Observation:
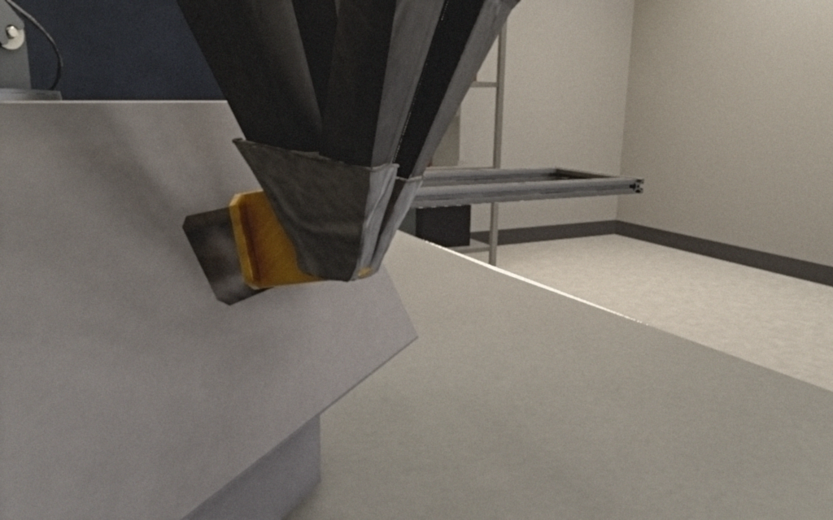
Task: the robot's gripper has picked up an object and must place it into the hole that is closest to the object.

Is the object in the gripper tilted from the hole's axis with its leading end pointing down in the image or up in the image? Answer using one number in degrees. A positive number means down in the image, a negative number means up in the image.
-17.1
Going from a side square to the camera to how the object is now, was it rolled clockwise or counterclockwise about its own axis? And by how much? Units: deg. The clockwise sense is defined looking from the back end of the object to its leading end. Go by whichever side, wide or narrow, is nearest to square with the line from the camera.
Counterclockwise, 4.0°
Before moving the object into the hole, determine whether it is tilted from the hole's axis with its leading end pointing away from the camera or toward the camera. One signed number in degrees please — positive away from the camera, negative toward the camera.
-0.7
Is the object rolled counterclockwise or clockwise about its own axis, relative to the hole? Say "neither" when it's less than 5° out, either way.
neither
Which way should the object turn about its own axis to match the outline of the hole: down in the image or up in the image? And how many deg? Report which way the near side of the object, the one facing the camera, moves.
Down, 0.6°
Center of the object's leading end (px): (283, 231)
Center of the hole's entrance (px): (254, 246)
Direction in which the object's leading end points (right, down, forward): [-0.92, 0.11, 0.38]
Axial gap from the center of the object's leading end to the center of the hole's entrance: 8 mm
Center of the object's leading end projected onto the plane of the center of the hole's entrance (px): (255, 246)
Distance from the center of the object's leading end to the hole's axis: 0 mm
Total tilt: 17.1°
